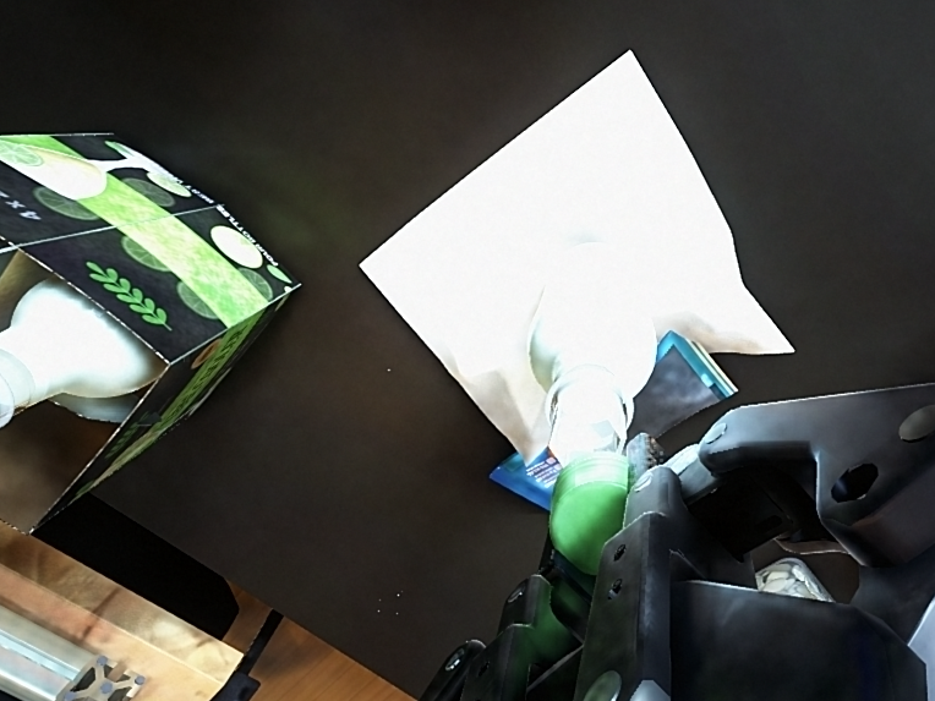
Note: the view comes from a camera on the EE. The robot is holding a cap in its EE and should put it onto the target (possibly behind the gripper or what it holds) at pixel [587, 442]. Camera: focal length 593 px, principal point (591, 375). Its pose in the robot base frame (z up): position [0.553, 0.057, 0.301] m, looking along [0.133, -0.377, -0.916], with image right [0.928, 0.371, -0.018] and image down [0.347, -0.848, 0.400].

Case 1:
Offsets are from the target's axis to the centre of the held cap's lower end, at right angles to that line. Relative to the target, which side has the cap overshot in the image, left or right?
Right

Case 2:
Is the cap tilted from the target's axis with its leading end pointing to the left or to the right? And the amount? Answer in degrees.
0 degrees

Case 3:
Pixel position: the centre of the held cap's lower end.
(601, 497)

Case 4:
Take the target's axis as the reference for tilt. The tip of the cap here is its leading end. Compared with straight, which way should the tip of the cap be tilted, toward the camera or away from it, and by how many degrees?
Toward the camera, 9°

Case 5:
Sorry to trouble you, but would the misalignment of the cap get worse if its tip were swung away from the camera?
Yes

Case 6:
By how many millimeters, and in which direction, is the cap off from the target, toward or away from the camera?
11.0 mm away from the camera

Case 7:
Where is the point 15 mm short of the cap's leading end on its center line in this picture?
(602, 525)

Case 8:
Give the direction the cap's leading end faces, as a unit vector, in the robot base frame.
[0.05, -0.15, -0.99]

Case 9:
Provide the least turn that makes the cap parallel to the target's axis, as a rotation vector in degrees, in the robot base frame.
[8, 3, 0]

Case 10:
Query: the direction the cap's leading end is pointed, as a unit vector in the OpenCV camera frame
[0.01, -0.25, 0.97]

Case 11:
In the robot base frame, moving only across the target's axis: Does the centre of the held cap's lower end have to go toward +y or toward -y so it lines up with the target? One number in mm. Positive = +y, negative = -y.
8.8

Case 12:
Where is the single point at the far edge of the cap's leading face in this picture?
(600, 541)
